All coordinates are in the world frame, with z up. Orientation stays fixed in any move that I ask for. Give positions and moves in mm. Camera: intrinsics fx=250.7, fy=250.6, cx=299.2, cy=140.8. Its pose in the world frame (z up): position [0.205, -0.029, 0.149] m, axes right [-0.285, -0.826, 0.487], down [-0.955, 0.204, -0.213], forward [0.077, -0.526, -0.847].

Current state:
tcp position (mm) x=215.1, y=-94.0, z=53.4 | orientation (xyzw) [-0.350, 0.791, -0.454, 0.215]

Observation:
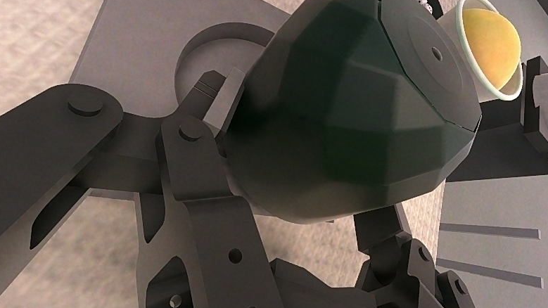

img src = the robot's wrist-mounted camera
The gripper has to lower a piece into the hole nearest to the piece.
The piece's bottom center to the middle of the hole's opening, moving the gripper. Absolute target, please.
x=246.4, y=-86.1, z=39.6
